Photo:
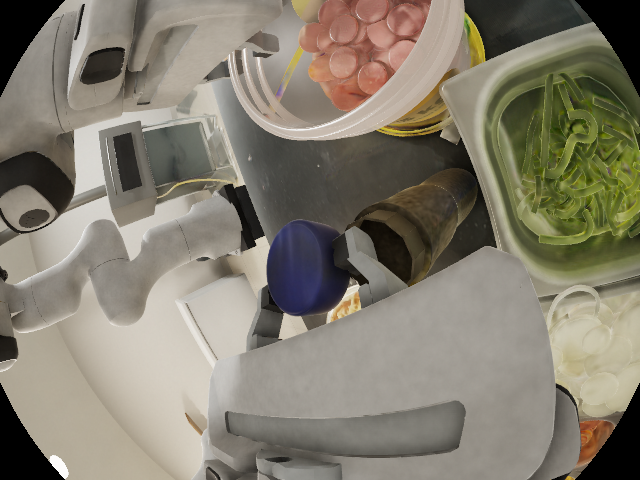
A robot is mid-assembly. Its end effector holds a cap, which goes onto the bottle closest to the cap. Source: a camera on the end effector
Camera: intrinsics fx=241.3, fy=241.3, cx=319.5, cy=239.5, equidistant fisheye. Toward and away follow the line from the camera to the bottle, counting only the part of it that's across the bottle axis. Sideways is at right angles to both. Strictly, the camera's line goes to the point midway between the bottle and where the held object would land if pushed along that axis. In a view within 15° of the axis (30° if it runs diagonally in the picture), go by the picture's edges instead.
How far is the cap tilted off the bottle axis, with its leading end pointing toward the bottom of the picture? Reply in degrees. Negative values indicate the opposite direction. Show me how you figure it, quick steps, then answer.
Leading end at [316, 269]
20 mm back along its center line: [290, 267]
If it were straight, that would be at [292, 283]
The difference has a component of 14.1 px toward the top of the picture
At about 1.73 px/mm, that's 14.1 / 1.73 = 8.2 mm
Its rear end leans asin(8.2 / 20) = 24° that way, so its leading end points toward the bottom of the picture
=> 24

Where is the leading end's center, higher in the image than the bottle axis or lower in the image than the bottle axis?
Higher

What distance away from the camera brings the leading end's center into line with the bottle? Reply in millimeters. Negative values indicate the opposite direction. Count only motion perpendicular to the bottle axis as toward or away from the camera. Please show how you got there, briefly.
Leading end at [316, 269], bottle at [374, 259]
Gap along the axis ≈ 15.6 mm
Pushed straight on, it lands at [331, 259]
Its miss has a component of 34.7 px further from the camera
Scale that way ≈ 1.14 px/mm
Offset = 34.7 / 1.14 = 30.4 mm
=> -30.4
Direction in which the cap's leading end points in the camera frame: [0.71, 0.13, 0.69]
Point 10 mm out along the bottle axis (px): [365, 266]
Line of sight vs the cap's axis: 47°
